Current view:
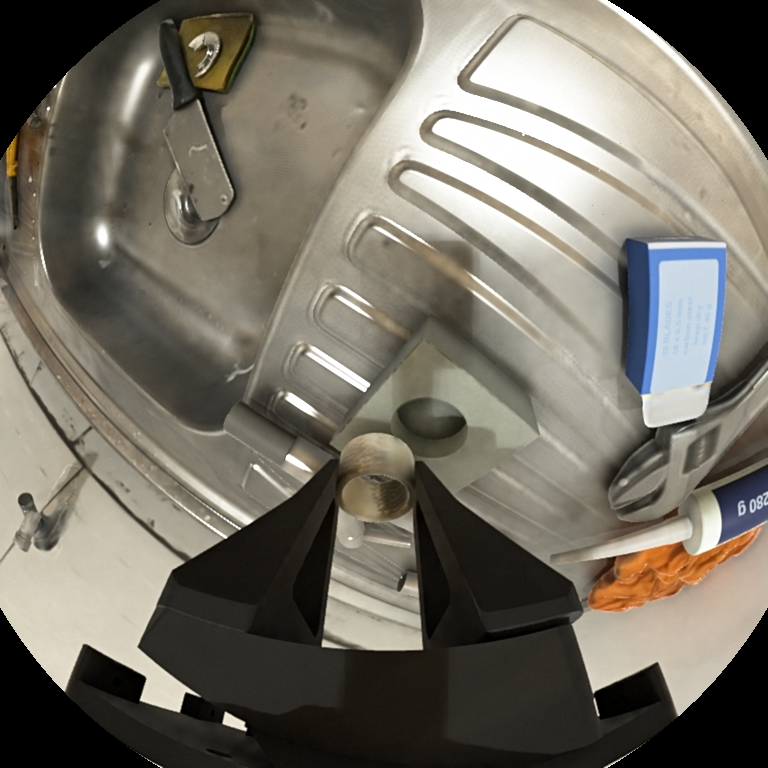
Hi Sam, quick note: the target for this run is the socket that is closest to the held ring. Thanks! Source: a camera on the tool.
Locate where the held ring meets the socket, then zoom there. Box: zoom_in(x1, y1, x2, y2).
zoom_in(250, 270, 540, 560)
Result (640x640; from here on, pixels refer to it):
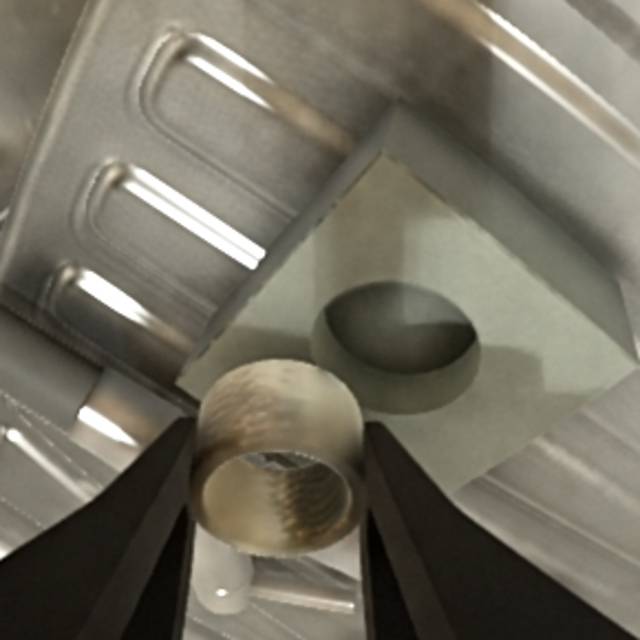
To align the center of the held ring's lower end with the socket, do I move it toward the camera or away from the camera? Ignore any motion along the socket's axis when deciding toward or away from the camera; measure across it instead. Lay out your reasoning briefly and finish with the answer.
Leading end at x=280, y=422, socket at x=394, y=353
Gap along the axis ≈ 11.4 mm
Pushed straight in, it lands at x=295, y=380
Its miss has a component of 53.1 px away from the camera
Scale that way ≈ 3.93 px/mm
Offset = 53.1 / 3.93 = 13.5 mm
Answer: toward
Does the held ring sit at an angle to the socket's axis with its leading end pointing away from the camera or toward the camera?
away
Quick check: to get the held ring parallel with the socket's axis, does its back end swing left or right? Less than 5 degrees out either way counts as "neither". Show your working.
Leading end at x=280, y=422
20 mm back along its center line: x=277, y=503
If it were straight, that would be at x=249, y=506
The difference has a component of 26.4 px right
At about 6.22 px/mm, that's 26.4 / 6.22 = 4.2 mm
Its back end leans asin(4.2 / 20) = 12° that way, so its leading end points left
Answer: left
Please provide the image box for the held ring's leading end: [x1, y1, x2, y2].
[200, 357, 361, 477]
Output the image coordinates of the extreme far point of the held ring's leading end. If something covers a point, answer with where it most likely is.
x=269, y=476
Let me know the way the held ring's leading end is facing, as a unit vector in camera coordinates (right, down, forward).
[0.01, -0.46, 0.89]
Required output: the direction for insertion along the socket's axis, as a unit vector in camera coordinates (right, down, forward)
[0.24, -0.51, 0.82]
